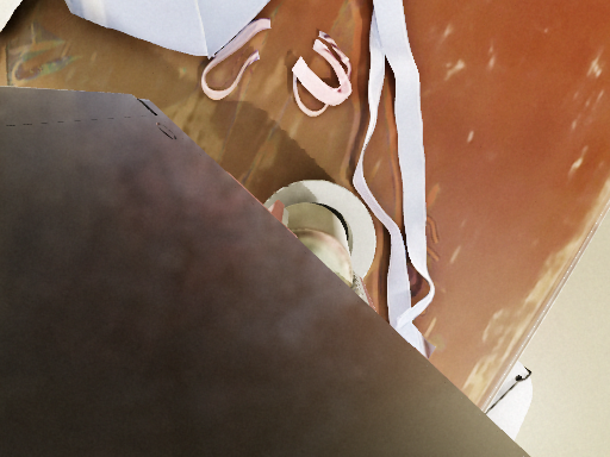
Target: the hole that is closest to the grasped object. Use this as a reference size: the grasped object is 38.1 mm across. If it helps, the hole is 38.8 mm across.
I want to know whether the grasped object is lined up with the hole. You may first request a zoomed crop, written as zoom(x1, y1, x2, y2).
zoom(210, 130, 380, 300)
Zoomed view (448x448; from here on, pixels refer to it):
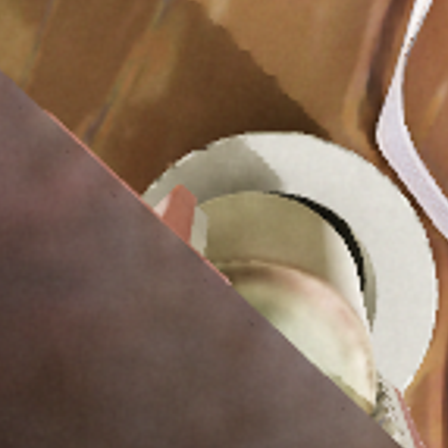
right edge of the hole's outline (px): x=377, y=297
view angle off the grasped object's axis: 19.3 degrees

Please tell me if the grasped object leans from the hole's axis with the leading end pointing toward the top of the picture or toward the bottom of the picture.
up

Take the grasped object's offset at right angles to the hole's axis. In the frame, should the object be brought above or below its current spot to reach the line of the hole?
Below
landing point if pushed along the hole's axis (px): x=252, y=288
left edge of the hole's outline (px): x=167, y=296
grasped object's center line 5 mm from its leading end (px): x=251, y=302
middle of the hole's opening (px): x=272, y=296
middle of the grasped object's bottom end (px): x=252, y=293
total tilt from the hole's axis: 11.3 degrees
